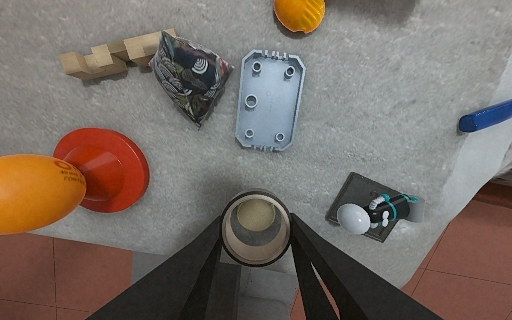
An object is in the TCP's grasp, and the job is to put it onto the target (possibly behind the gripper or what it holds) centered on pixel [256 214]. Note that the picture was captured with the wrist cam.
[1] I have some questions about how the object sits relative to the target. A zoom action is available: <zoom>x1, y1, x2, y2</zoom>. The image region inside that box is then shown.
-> <zoom>200, 160, 310, 270</zoom>
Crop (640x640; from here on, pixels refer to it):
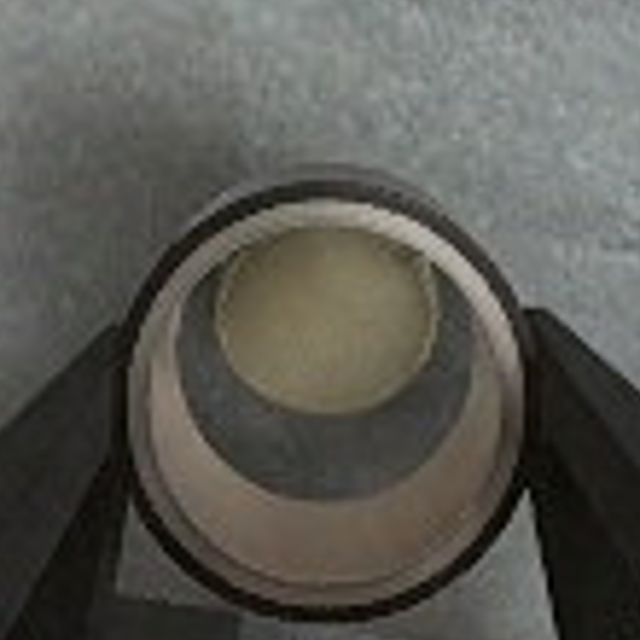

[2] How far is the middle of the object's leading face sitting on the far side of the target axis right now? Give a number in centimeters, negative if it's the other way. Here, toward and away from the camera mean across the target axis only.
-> -0.05

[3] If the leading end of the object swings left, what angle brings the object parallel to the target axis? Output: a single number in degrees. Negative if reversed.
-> 0

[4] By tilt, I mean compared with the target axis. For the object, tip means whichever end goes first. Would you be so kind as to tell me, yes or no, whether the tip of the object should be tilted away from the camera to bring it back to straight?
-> No
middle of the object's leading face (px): (325, 348)
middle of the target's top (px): (326, 319)
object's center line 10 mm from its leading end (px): (325, 377)
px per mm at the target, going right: 7.1
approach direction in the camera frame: [-0.02, -0.19, 0.98]
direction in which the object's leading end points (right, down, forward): [0.00, 0.05, 1.00]
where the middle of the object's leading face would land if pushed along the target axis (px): (324, 316)
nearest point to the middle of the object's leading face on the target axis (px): (327, 351)
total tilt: 14 degrees
